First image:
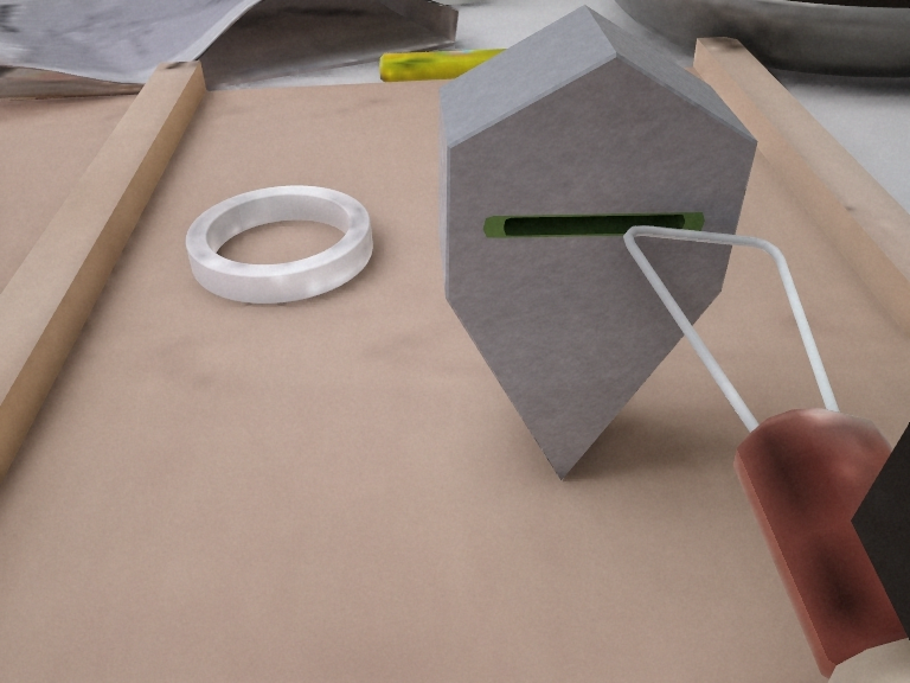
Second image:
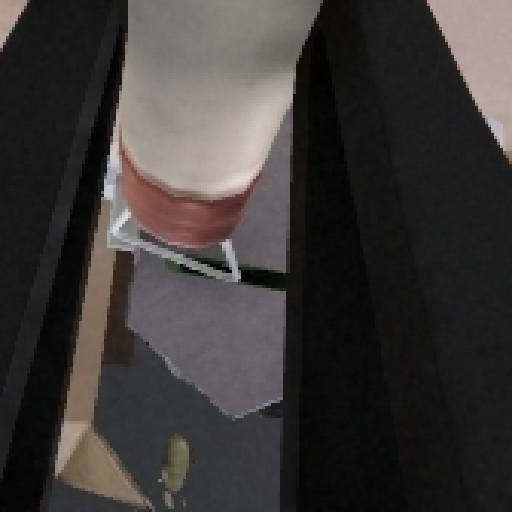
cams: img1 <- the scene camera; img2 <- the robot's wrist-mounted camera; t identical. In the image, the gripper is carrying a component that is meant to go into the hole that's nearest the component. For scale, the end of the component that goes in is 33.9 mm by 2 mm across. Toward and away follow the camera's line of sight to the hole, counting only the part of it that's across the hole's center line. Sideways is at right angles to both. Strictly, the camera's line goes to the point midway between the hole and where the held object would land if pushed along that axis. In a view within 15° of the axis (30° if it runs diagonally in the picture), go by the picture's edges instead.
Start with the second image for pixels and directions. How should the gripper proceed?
Tilt the component's back end 10° down in the image, pivoting on its leading end. Roll it 11° counterclockwise, as seen from its back end. Move the component 20 mm right and 4 mm down in the image. Then slide it straight in.
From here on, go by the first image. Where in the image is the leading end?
(698, 232)
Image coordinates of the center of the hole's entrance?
(594, 225)
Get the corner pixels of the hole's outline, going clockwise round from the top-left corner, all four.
(503, 217), (686, 214), (682, 232), (502, 235)
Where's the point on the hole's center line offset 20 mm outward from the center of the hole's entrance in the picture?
(616, 280)
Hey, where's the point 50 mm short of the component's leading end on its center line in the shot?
(799, 436)
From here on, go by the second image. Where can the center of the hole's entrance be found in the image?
(250, 275)
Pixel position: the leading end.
(173, 257)
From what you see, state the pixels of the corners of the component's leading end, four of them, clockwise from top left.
(120, 232), (230, 275), (227, 282), (117, 239)
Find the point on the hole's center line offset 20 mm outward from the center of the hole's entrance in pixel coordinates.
(264, 274)
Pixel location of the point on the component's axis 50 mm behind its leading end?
(182, 205)
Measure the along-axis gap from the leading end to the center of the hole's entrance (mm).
2 mm
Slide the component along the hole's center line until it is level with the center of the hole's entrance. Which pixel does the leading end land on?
(172, 257)
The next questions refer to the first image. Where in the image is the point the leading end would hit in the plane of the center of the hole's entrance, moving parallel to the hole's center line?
(694, 227)
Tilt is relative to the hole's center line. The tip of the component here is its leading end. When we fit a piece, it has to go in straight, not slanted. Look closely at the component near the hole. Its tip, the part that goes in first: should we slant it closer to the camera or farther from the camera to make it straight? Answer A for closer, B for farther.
B
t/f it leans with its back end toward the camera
false
